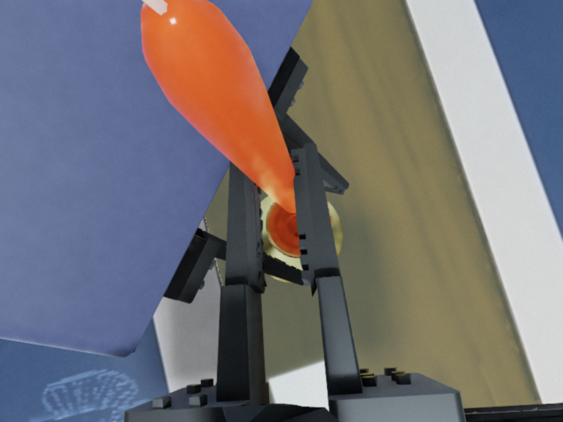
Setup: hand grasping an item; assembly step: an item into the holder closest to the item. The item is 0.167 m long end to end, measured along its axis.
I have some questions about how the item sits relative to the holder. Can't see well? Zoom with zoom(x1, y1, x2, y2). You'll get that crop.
zoom(200, 110, 370, 280)
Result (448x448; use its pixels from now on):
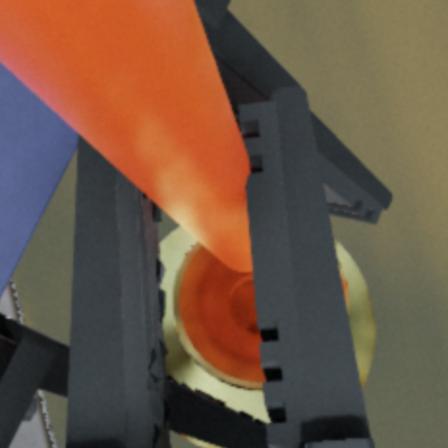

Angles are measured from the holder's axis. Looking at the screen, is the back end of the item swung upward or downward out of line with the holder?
downward

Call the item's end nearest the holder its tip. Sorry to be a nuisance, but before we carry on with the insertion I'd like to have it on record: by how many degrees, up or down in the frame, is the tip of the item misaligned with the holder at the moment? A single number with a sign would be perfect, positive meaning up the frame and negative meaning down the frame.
+5°

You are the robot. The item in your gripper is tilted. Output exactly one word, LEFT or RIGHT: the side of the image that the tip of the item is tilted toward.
RIGHT

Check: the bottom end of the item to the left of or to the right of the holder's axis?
left

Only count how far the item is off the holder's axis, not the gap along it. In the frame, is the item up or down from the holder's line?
It's up from the line in the frame.

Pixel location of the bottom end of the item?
x=245, y=242

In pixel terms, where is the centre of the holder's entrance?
x=260, y=300

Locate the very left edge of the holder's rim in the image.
x=182, y=300

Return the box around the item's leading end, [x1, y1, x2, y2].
[215, 213, 275, 272]

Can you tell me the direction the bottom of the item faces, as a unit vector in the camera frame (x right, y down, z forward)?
[0.09, 0.06, 0.99]

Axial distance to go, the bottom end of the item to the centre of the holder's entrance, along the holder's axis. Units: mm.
Unclear when looking along the axis: probably 0 to 8 mm. A side view would settle it.

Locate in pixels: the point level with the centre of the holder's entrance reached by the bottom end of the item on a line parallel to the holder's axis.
x=244, y=246

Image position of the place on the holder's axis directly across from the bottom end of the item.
x=261, y=297

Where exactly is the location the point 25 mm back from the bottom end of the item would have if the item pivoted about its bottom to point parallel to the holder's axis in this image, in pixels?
x=249, y=217
